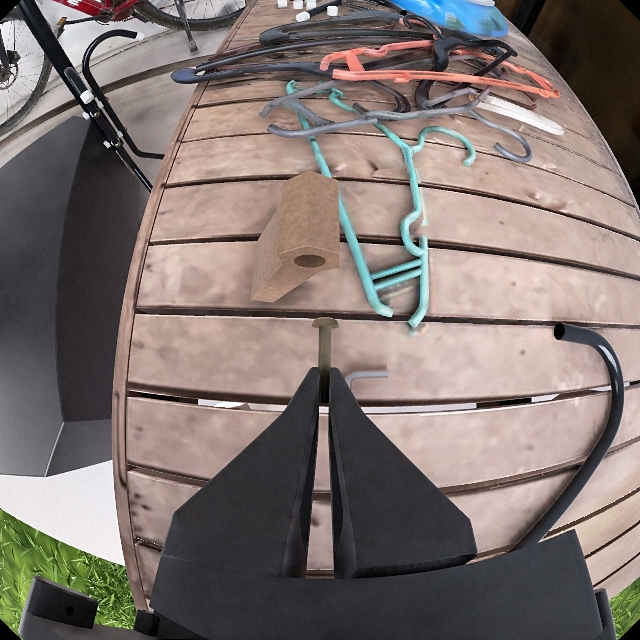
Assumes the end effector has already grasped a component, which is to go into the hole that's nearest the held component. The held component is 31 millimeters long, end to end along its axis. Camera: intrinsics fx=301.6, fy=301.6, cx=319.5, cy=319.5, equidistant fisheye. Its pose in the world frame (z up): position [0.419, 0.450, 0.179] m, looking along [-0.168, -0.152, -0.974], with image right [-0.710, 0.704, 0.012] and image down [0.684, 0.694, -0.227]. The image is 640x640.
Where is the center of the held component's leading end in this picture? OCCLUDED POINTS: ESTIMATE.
(325, 318)

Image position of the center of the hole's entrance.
(309, 261)

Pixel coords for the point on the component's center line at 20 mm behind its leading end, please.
(324, 372)

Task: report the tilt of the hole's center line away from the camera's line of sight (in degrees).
66

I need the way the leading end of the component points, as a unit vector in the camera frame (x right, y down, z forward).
[0.02, -0.98, 0.21]

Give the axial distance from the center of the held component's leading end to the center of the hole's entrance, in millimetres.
21.6

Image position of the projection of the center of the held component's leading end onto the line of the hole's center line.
(308, 316)

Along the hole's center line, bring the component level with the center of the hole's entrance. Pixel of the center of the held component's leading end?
(325, 264)

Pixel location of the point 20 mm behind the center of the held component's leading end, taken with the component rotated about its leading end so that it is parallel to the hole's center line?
(325, 372)

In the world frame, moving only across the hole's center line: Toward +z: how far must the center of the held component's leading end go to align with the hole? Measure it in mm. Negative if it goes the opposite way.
3.1

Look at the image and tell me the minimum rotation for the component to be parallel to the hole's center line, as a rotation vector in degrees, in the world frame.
[1, -1, 1]

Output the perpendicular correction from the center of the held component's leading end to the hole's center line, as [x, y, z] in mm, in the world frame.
[4.4, -4.4, 3.1]

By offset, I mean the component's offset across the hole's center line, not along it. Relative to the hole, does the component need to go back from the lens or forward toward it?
Forward toward the lens, 3.1 mm.

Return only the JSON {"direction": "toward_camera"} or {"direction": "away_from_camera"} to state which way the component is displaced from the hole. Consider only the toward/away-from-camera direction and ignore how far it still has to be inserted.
{"direction": "away_from_camera"}

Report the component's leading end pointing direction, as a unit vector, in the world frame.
[-0.72, -0.70, 0.02]

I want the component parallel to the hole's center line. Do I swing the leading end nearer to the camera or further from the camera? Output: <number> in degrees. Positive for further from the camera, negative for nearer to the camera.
1

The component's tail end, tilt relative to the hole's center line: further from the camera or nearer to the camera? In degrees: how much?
1° further

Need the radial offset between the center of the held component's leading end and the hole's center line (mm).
7.0
